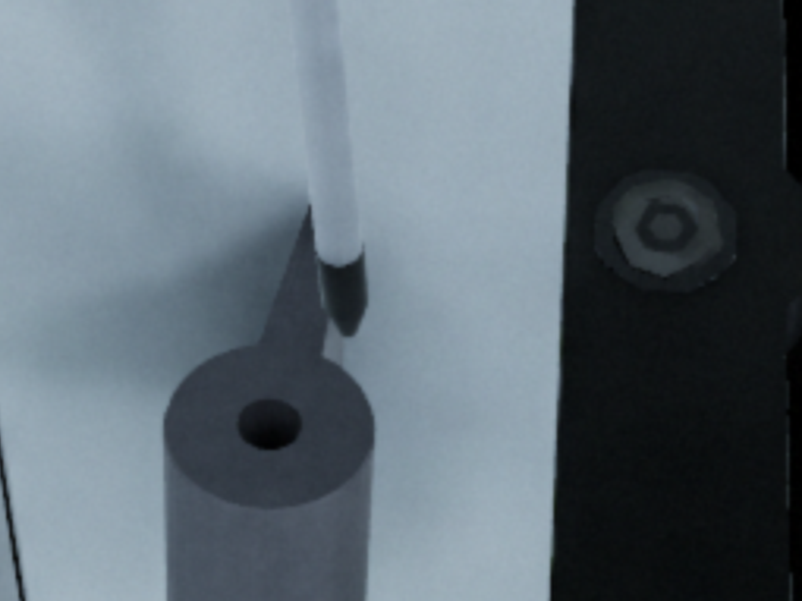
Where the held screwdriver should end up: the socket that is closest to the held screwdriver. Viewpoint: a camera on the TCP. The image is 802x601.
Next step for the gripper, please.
Swing the held screwdriver's back end 5 degrees to the right and 9 degrees further from the camera, pivoting on its leading end. Move the held screwdriver 7.6 mm to the left and 1.8 mm further from the camera. Then slide it straight in.
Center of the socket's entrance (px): (269, 424)
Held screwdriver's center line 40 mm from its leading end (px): (322, 86)
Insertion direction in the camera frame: [-0.02, 0.77, 0.64]
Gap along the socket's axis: 16.5 mm
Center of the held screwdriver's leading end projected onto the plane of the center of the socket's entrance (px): (344, 440)
